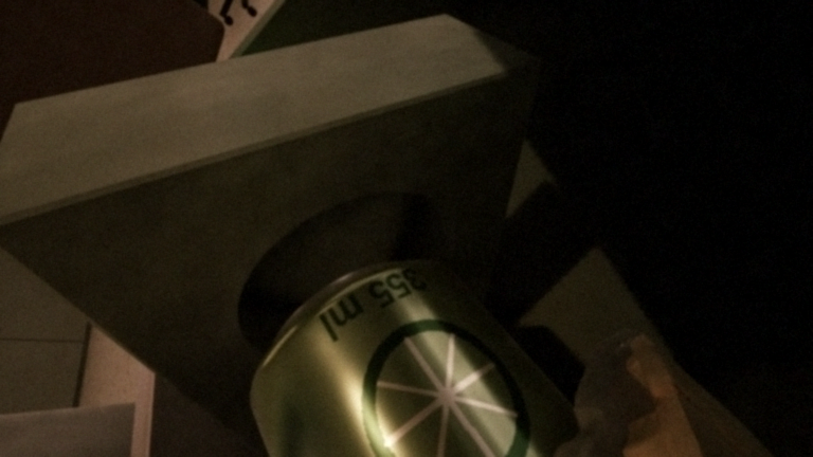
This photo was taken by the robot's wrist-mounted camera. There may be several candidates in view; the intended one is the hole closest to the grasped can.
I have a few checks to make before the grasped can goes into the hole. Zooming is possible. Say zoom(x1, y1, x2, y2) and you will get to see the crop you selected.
zoom(100, 7, 550, 457)
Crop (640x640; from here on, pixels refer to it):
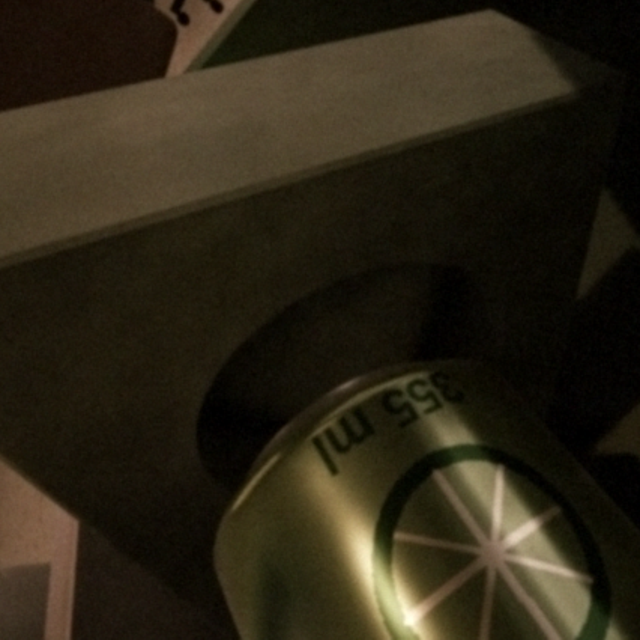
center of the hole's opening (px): (370, 396)
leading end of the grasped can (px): (355, 442)
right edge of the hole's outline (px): (505, 321)
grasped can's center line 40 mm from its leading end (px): (468, 622)
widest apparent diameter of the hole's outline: 339 px
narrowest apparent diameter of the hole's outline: 194 px
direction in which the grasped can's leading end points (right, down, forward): [-0.56, -0.65, 0.51]
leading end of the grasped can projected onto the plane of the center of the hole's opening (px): (347, 426)
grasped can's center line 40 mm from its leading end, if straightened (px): (450, 630)
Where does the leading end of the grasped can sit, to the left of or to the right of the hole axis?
left
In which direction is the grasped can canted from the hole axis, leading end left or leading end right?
left
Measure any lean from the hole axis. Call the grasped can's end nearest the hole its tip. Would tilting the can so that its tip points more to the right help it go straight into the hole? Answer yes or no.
yes
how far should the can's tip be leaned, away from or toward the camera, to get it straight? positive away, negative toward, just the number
+6°
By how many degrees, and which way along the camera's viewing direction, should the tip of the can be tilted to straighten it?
6° away from the camera
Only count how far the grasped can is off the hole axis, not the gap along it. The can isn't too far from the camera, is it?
Yes, it is.
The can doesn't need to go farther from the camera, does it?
No, it doesn't.
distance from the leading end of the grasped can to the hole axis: 9 mm
